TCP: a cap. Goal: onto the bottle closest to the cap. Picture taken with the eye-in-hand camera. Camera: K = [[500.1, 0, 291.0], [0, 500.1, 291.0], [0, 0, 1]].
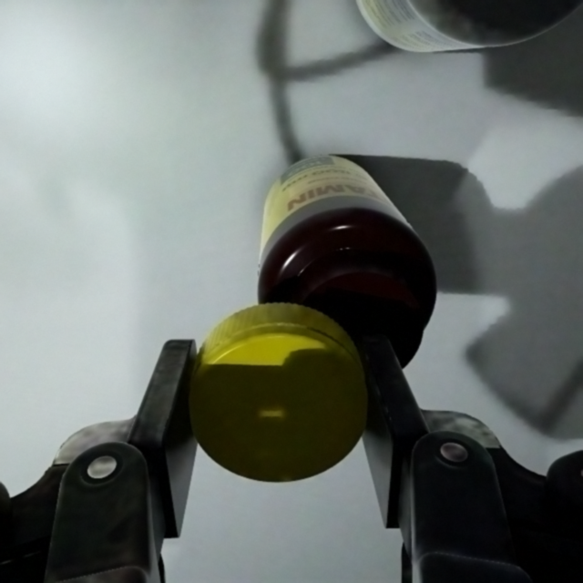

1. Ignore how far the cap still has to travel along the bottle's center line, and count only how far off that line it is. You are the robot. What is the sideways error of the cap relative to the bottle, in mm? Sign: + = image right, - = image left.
-20.5 mm
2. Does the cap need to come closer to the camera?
Yes.
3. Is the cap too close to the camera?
No.
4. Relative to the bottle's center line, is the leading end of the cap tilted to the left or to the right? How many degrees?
0.8° left
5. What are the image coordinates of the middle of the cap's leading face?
(278, 377)
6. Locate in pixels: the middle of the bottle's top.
(358, 332)
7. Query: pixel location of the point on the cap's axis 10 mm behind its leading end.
(278, 402)
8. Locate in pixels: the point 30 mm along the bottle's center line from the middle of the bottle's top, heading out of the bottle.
(381, 410)
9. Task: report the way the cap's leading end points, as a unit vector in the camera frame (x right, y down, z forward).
[-0.04, -0.40, 0.92]
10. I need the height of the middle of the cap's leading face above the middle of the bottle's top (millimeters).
5.5
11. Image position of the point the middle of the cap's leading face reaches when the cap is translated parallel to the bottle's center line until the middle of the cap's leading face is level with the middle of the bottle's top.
(278, 364)
